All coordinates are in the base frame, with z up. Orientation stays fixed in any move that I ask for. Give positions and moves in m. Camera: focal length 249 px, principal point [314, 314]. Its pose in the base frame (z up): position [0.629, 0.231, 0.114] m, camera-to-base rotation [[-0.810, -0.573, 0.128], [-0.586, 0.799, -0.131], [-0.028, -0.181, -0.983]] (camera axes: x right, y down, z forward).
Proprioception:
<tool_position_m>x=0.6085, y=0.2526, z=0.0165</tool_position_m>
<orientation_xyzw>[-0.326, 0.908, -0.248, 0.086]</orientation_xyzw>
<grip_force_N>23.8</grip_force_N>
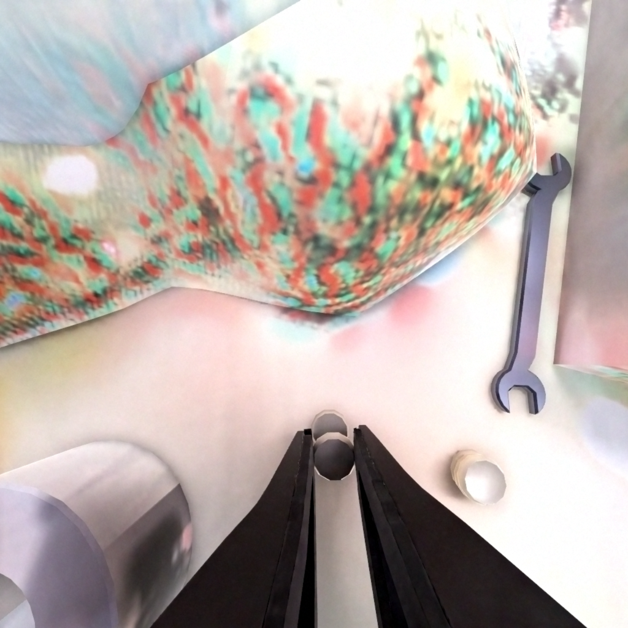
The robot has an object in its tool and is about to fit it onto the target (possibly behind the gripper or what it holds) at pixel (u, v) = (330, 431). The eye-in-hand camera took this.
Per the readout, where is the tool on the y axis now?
0.2526 m
